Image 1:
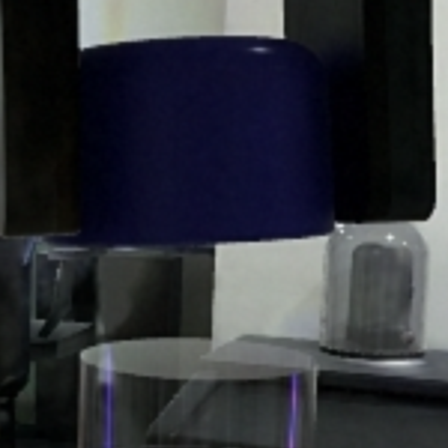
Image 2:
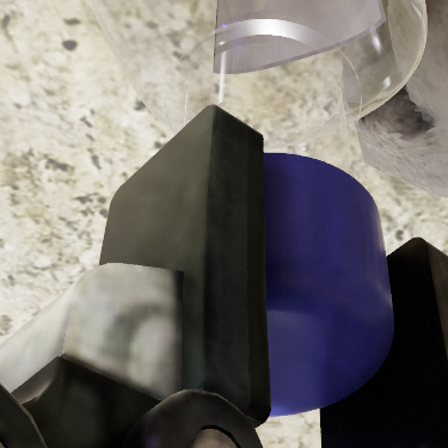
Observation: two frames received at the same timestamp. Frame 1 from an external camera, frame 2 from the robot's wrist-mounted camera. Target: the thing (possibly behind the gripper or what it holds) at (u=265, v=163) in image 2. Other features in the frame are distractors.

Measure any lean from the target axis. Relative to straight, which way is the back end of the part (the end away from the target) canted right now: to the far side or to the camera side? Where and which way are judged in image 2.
Far side

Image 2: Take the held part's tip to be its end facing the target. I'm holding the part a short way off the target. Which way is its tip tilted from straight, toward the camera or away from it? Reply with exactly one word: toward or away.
toward

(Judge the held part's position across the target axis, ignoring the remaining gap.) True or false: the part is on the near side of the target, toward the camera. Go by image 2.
False

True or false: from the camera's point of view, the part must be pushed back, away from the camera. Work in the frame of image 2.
False

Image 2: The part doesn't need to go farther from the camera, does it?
No, it doesn't.
